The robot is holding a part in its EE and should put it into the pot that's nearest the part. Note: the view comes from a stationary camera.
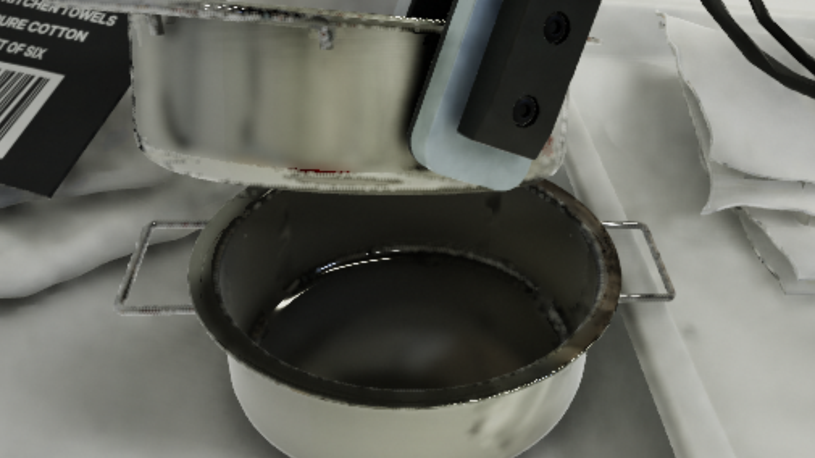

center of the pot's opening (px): (419, 251)
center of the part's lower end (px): (366, 163)
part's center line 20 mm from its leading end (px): (367, 72)
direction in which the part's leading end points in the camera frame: [-0.08, 0.97, 0.22]
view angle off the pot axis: 53°
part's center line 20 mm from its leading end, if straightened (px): (364, 81)
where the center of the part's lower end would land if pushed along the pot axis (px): (368, 253)
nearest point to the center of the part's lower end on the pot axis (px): (421, 163)
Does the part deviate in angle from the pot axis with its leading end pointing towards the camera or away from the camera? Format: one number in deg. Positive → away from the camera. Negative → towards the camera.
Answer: -23
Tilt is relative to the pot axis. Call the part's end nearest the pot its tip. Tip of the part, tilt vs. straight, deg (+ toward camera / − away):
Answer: 23°
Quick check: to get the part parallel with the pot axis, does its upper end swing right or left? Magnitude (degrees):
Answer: left, 1°
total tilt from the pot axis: 23°
